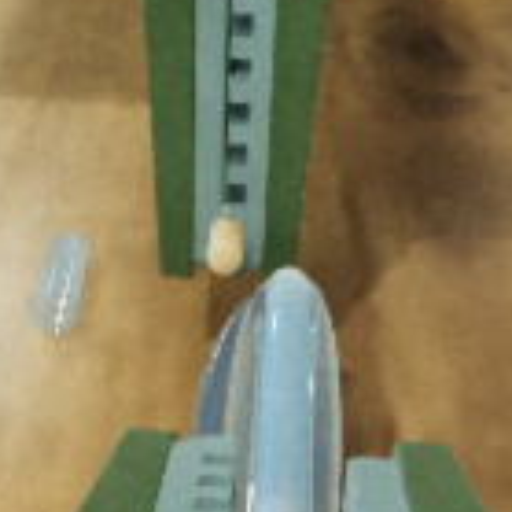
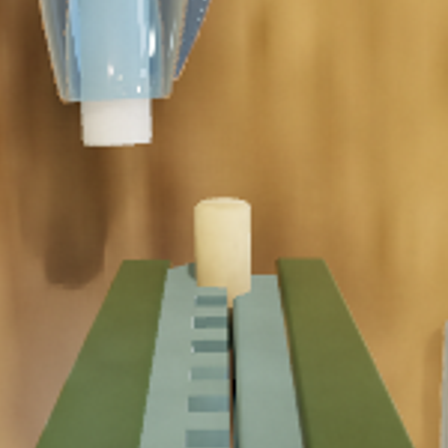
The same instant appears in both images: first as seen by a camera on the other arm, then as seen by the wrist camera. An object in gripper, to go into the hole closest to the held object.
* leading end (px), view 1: (224, 261)
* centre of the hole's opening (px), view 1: (288, 285)
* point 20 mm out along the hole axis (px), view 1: (292, 177)
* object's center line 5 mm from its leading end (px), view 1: (227, 237)
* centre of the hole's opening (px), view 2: (117, 143)
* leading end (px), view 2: (222, 202)
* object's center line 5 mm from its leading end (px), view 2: (223, 277)
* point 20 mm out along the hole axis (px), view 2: (129, 441)
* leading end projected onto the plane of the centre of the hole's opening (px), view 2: (221, 139)
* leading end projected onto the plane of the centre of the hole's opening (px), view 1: (222, 284)
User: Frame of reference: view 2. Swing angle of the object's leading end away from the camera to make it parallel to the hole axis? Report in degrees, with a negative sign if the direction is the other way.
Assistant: 6
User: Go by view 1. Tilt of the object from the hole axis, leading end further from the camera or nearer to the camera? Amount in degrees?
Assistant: nearer, 6°
